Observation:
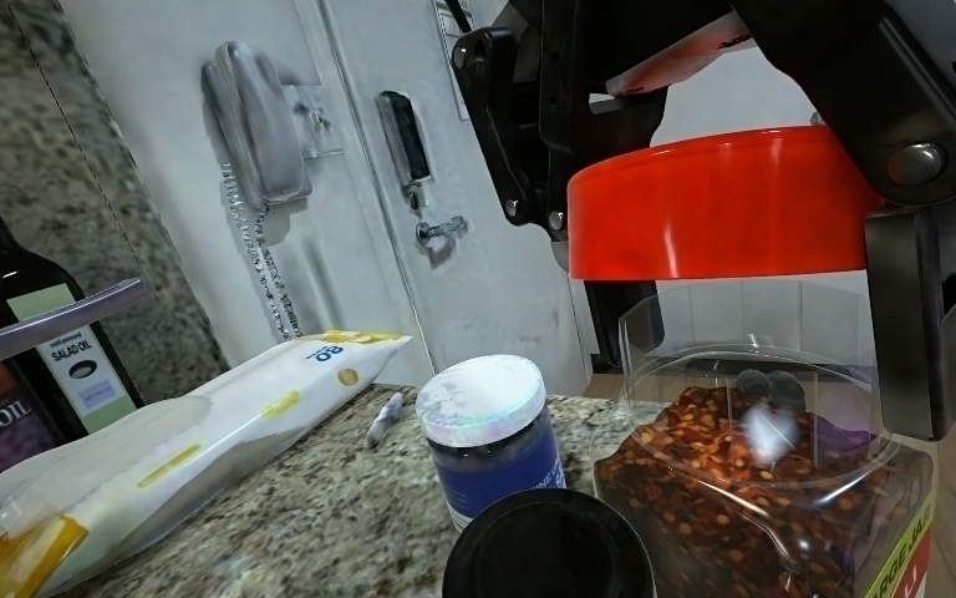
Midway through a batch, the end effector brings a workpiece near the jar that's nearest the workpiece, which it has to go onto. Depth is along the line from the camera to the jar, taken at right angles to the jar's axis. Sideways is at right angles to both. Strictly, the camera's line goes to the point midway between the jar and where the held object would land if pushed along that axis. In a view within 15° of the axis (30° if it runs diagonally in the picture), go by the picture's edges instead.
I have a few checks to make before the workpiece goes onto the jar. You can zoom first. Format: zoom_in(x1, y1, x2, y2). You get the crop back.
zoom_in(396, 0, 956, 560)
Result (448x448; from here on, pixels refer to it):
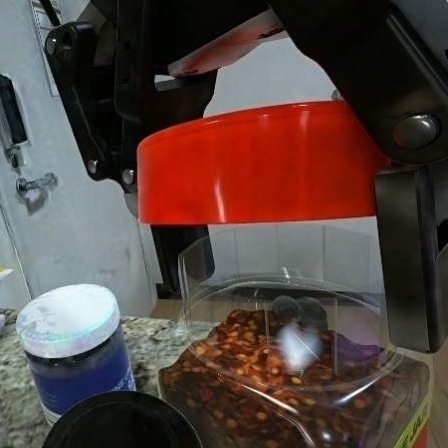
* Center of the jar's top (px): x=272, y=255
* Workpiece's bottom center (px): x=246, y=217
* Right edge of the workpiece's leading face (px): x=386, y=212
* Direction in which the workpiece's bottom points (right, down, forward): [0.06, 1.00, 0.08]
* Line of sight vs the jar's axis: 65°
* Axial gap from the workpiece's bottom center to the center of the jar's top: 11 mm
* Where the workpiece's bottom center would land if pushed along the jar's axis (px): x=249, y=256
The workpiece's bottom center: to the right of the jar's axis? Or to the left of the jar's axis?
Left
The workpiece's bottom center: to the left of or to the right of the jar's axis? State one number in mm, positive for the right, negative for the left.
-5
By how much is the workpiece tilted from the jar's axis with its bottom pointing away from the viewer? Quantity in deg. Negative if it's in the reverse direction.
-17
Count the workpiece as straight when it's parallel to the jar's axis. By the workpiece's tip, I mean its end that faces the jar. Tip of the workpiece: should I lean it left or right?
Right.
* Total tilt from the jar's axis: 17°
